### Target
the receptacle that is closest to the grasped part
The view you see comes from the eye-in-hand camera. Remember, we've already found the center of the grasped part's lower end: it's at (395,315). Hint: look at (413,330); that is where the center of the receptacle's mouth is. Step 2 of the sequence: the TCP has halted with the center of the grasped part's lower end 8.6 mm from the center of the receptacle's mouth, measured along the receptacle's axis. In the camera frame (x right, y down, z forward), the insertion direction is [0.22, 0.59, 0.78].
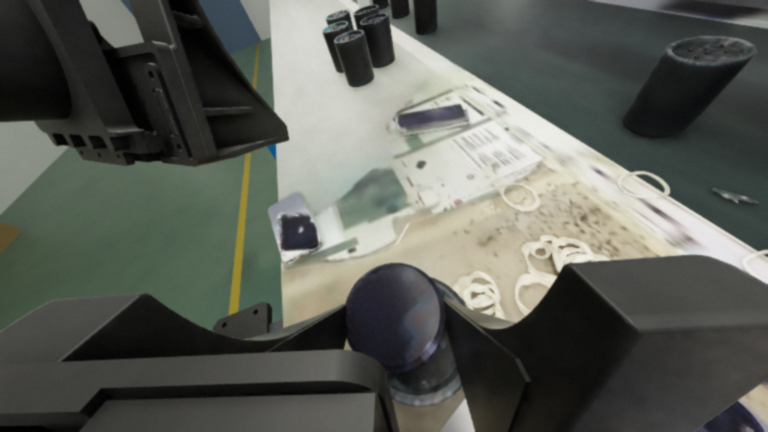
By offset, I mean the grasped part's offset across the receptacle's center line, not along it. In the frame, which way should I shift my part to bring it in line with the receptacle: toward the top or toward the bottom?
bottom
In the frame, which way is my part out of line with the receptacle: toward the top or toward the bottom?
top
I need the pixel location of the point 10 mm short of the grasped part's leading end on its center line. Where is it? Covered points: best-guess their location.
(392,311)
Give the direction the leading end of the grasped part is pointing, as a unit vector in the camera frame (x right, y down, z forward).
[0.23, 0.57, 0.79]
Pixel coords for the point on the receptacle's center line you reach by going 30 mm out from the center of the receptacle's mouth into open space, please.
(406,318)
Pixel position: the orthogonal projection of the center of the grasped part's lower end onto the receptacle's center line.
(411,327)
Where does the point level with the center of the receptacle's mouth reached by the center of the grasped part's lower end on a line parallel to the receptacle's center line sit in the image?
(398,318)
